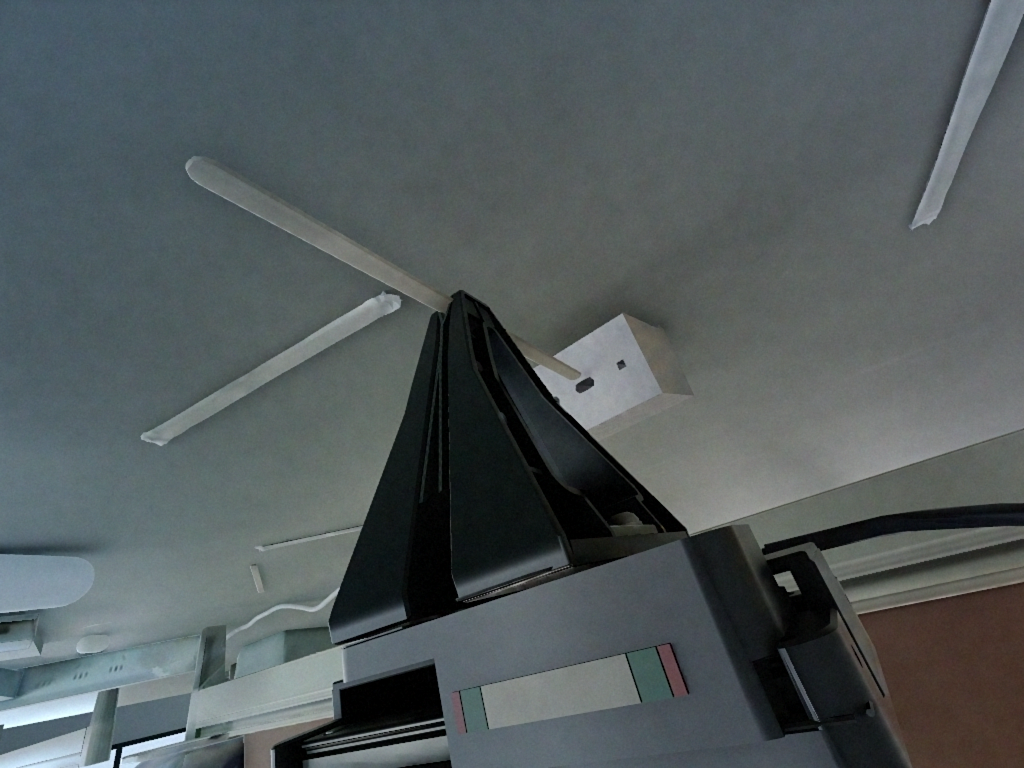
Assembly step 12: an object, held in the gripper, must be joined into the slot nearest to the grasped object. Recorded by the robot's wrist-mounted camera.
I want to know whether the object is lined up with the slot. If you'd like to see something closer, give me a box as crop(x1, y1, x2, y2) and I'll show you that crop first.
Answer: crop(510, 330, 610, 430)
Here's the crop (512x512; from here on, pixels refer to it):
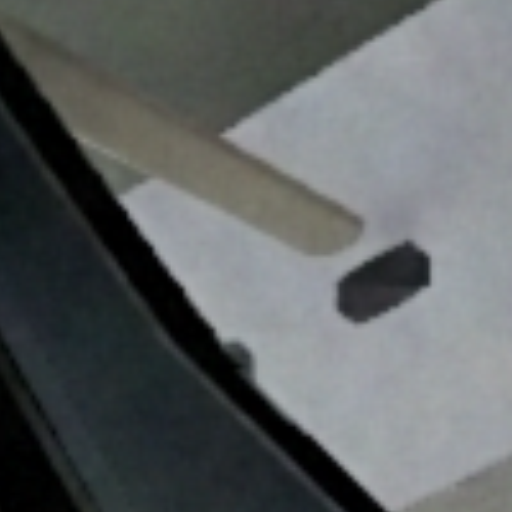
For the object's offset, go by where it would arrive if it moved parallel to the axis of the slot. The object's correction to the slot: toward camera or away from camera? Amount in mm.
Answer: Toward camera, 1.6 mm.
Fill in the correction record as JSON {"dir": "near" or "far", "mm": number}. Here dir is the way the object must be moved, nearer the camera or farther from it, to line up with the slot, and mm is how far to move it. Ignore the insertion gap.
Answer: {"dir": "near", "mm": 1.6}
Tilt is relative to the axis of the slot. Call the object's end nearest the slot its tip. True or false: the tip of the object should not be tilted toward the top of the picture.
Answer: False
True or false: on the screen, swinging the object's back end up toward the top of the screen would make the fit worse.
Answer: True
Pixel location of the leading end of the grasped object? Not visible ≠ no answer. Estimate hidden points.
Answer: (346, 243)
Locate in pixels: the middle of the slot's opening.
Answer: (382, 283)
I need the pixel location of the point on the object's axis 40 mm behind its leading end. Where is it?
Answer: (71, 91)
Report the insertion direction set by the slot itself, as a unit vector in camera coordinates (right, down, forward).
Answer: [0.57, 0.04, 0.82]
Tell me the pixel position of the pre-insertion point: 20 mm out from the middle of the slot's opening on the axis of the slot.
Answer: (260, 272)
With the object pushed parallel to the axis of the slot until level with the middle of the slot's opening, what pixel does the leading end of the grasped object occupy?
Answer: (367, 246)
